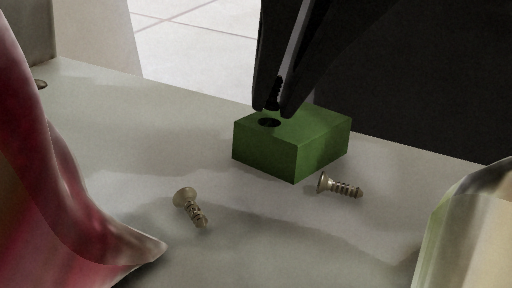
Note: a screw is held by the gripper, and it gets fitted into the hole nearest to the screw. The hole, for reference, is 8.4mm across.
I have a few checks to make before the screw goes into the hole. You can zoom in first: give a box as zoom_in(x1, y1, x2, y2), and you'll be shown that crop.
zoom_in(220, 50, 320, 150)
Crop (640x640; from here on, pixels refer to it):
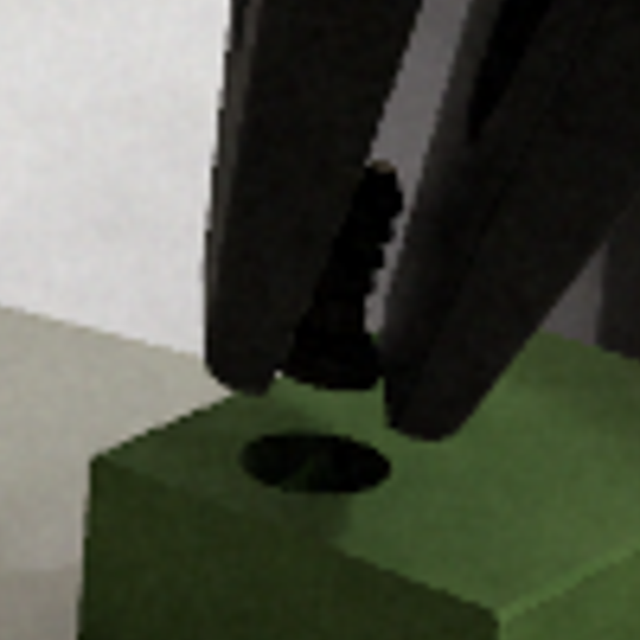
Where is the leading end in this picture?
[313, 360]
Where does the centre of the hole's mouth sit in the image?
[314, 462]
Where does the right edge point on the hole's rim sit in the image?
[392, 469]
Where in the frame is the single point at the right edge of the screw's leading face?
[380, 380]
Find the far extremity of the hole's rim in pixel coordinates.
[317, 432]
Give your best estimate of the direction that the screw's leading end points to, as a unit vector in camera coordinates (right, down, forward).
[-0.30, 0.83, 0.48]
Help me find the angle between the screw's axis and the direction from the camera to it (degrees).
65
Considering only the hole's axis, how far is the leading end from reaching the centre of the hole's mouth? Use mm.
6 mm
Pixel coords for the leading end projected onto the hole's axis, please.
[324, 362]
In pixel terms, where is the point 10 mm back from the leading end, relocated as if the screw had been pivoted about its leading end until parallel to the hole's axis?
[329, 186]
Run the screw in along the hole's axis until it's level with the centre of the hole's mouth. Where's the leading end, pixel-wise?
[304, 460]
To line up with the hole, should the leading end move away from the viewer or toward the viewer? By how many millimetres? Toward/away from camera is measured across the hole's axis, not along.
0 mm
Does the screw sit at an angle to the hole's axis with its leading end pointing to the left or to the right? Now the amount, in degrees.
13° left
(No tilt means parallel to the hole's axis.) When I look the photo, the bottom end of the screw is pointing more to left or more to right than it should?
left
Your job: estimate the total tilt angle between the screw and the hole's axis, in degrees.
14
